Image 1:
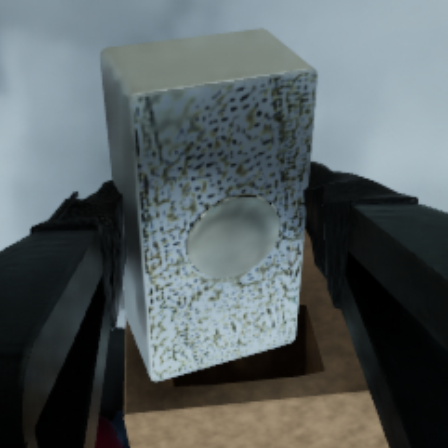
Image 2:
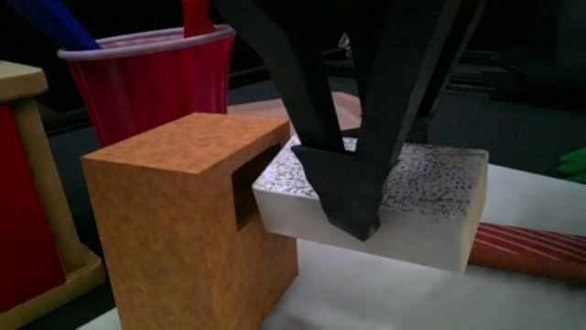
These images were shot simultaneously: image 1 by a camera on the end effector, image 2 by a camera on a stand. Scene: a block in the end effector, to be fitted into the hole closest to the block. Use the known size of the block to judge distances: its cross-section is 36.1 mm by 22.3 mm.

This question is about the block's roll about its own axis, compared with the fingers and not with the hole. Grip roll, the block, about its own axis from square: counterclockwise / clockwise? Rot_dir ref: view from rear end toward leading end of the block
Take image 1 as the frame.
counterclockwise
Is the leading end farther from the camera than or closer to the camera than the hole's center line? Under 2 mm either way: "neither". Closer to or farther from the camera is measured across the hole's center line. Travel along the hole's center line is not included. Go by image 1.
neither
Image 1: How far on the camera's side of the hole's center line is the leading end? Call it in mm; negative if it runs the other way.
-1
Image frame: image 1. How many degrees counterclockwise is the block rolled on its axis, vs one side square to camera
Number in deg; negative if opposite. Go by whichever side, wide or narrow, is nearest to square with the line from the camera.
20
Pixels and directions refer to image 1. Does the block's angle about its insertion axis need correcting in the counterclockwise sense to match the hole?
No.
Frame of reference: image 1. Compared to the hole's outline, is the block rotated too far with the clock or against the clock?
against
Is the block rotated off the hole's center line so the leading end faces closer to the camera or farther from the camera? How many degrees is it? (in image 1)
farther, 1°
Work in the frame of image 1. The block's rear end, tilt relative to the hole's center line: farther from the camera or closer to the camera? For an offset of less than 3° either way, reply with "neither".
neither
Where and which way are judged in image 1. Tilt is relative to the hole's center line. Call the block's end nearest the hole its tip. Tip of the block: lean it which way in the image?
Right
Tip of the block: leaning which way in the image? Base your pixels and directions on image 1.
Left
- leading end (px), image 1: [208, 331]
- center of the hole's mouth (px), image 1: [239, 344]
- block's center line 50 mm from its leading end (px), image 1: [206, 157]
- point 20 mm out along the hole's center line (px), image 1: [235, 283]
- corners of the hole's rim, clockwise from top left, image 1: [163, 318], [305, 304], [326, 373], [166, 389]
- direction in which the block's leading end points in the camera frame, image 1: [0.05, 0.82, 0.56]
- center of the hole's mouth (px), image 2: [260, 183]
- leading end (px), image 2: [280, 180]
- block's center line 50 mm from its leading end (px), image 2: [407, 199]
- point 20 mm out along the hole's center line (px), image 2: [308, 190]
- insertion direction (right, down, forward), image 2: [-0.90, -0.11, 0.42]
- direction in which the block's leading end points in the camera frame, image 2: [-0.87, -0.11, 0.47]
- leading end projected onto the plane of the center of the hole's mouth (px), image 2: [269, 178]
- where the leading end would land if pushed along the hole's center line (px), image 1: [210, 344]
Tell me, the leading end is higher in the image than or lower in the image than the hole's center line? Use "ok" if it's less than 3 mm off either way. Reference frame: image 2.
ok
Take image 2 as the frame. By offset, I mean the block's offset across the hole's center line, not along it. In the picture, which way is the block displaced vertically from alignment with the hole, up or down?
Up
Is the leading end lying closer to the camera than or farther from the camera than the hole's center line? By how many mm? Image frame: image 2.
farther, 7 mm
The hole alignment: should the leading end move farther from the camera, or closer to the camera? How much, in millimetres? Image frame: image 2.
closer, 7 mm
